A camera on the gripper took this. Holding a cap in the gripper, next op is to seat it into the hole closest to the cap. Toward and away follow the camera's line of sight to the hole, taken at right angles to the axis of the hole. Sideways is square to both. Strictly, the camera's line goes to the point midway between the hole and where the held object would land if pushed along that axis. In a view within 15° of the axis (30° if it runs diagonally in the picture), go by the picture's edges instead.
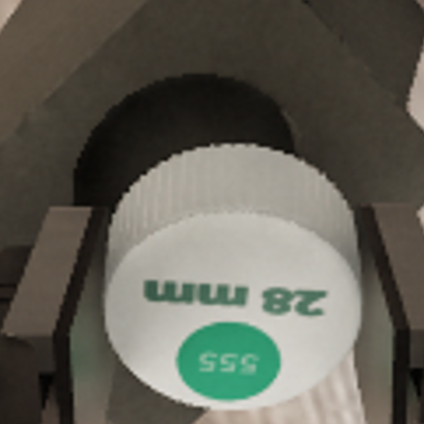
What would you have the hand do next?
Swing the cap's rear end 18 degrees to the right and 7 degrees nearer to the camera, pivoting on its leading end. Shift the cap 2.9 mm nearer to the camera. Then push it straight in.
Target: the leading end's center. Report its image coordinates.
(233, 249)
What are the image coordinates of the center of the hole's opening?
(194, 193)
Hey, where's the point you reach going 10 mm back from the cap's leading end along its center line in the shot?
(233, 299)
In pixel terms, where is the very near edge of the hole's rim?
(132, 93)
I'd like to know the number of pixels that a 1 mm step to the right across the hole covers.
7.5
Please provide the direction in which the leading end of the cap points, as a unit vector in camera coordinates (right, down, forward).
[-0.02, -0.56, 0.83]
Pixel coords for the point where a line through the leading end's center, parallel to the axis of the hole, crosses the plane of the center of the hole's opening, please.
(207, 208)
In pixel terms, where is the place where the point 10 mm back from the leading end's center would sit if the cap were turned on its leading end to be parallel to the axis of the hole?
(252, 280)
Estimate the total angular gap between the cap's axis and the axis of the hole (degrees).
19
